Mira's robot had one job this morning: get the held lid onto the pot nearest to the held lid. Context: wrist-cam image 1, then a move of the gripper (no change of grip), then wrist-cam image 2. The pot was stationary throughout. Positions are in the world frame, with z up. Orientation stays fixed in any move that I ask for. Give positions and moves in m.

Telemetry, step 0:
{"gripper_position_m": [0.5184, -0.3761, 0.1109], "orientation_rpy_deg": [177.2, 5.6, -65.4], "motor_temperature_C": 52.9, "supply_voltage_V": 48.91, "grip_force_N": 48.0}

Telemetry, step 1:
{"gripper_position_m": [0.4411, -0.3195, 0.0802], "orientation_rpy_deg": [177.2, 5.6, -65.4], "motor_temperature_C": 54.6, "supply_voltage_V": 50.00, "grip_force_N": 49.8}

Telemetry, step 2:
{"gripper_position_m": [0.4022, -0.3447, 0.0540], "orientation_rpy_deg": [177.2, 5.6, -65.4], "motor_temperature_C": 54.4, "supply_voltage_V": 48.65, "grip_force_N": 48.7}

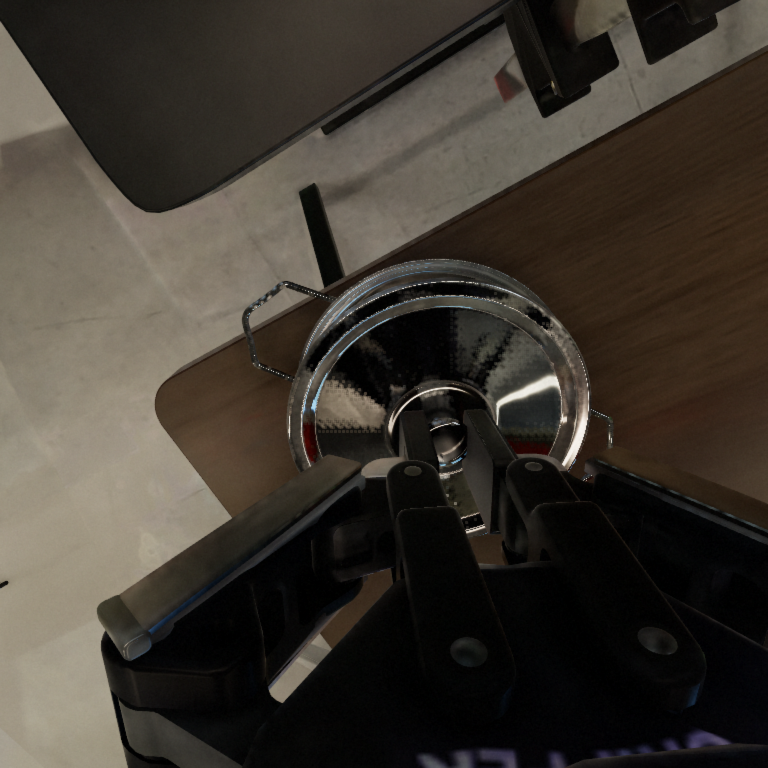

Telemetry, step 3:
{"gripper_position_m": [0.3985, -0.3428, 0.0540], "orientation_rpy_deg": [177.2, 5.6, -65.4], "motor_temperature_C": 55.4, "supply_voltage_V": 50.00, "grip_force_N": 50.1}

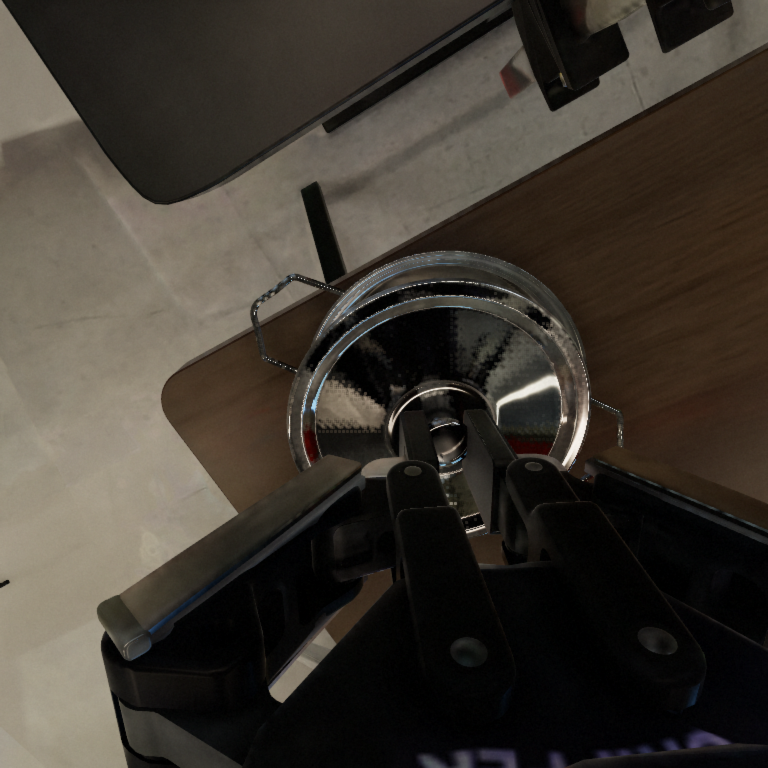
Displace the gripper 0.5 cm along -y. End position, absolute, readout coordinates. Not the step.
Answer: [0.3985, -0.3478, 0.0540]
